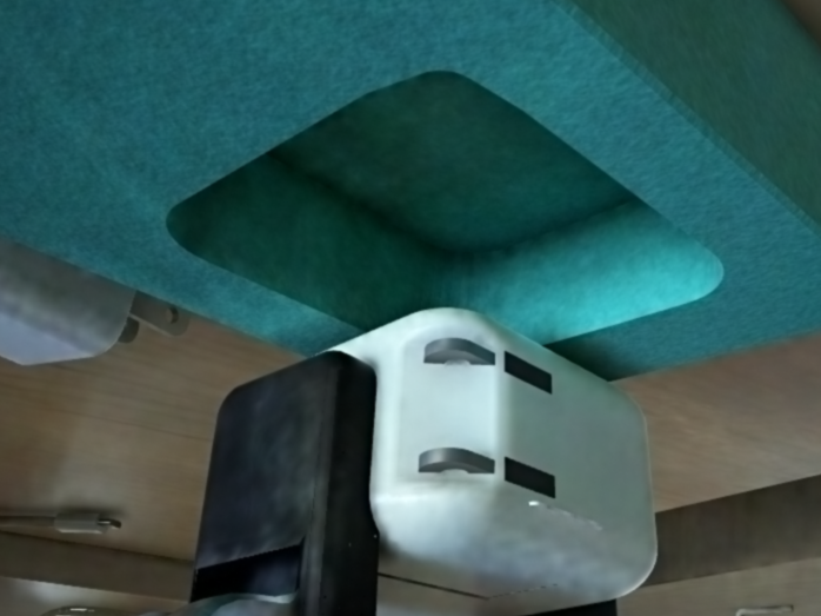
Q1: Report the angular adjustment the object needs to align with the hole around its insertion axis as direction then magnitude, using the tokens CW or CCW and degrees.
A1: CCW 3
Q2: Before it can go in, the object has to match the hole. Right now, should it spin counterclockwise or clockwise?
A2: counterclockwise
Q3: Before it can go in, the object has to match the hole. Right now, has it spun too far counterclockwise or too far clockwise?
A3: clockwise
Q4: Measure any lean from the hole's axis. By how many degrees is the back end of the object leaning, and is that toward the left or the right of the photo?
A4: 4°, toward the right.
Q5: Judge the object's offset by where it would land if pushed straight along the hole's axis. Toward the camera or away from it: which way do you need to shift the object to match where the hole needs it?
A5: Toward
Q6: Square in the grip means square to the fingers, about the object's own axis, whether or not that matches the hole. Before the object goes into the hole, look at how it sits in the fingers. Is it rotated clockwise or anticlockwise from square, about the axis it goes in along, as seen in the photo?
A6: It's rotated anticlockwise from square.
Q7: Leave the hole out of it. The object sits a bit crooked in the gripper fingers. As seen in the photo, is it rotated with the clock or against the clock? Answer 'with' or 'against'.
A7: against
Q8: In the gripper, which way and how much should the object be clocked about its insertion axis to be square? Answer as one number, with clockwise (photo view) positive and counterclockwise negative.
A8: 3°
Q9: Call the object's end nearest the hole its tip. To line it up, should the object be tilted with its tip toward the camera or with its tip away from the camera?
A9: Tilt it 4° with its tip toward the camera.
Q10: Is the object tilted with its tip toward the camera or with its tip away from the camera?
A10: It's tilted 4° with its tip away from the camera.
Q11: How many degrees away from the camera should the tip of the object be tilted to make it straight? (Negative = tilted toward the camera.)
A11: -4°
